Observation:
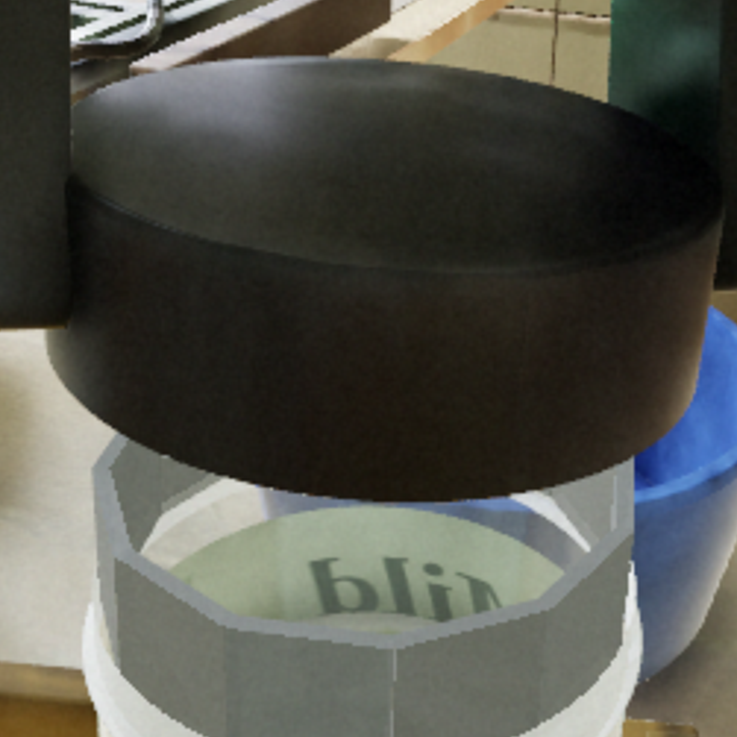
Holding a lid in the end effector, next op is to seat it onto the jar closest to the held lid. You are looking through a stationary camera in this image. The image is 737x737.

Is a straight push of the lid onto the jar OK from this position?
No. Swing the lid's rear end 3° left, pivoting on its lower end. Then slide it straight on.

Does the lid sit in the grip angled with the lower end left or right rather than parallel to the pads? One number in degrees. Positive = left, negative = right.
0

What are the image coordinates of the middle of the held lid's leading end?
(378, 322)

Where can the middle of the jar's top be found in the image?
(371, 457)

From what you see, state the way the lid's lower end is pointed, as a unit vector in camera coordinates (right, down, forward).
[-0.10, 0.94, 0.31]

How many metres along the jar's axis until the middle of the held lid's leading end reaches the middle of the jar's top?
0.0126 m

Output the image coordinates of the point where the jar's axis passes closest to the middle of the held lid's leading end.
(374, 324)

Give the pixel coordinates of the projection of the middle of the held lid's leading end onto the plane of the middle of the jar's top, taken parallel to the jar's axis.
(374, 455)
